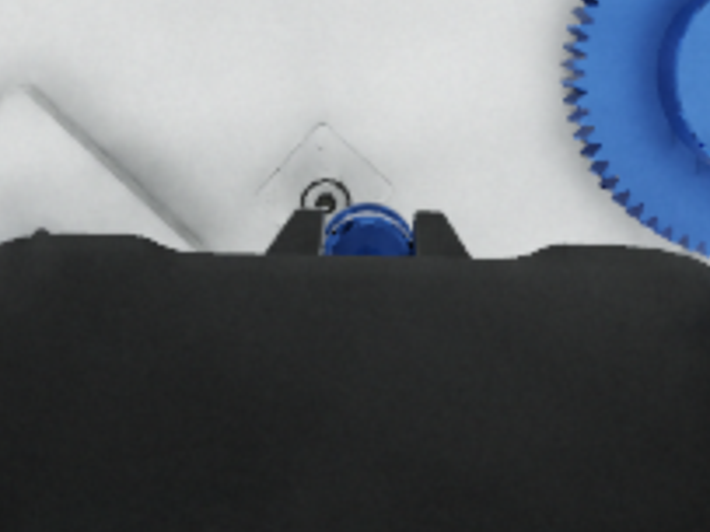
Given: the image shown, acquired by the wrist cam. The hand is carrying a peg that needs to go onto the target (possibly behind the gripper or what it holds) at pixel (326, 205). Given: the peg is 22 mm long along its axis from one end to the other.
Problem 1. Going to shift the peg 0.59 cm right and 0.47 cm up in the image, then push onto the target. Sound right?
No. That move goes the wrong way. Tilt the peg's back end 3.1° right, pivoting on its leading end. Shift the peg 0.59 cm left and 0.47 cm up in the image. Then push it straight on.
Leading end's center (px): (367, 251)
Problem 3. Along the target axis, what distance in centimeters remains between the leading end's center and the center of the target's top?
Can't tell exactly from nearly end-on: probably 0.00 to 2.10 cm. A look from the side would settle it.
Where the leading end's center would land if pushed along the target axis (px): (362, 235)
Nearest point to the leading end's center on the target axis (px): (327, 219)
